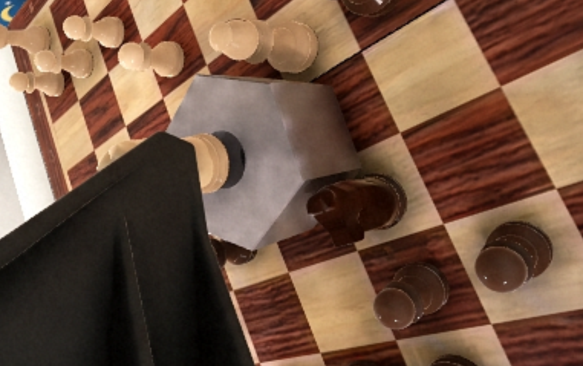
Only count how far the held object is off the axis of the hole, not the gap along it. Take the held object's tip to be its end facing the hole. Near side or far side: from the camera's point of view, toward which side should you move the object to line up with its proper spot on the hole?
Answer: Far side
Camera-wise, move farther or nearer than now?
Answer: Farther
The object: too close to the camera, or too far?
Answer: Too close
